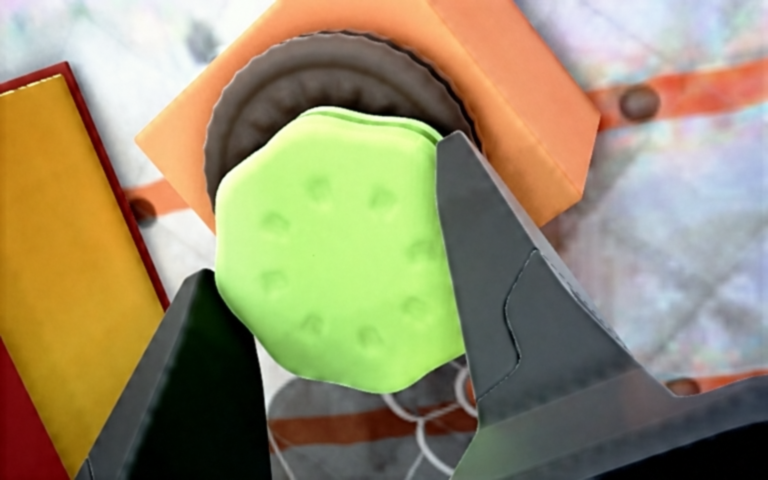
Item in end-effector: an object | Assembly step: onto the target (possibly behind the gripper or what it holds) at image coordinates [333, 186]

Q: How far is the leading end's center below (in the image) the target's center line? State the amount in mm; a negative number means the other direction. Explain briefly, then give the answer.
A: Leading end at (362, 243), target at (333, 186)
Gap along the axis ≈ 2.3 mm
Pushed straight on, it lands at (366, 238)
Its miss has a component of 48.9 px toward the bottom of the picture
Scale that way ≈ 5.75 px/mm
Offset = 48.9 / 5.75 = 8.5 mm
=> +8.5
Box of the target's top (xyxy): [202, 42, 475, 315]
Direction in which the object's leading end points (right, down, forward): [0.24, -0.37, 0.90]
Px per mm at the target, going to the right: 5.9
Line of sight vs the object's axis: 27°
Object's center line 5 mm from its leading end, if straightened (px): (352, 255)
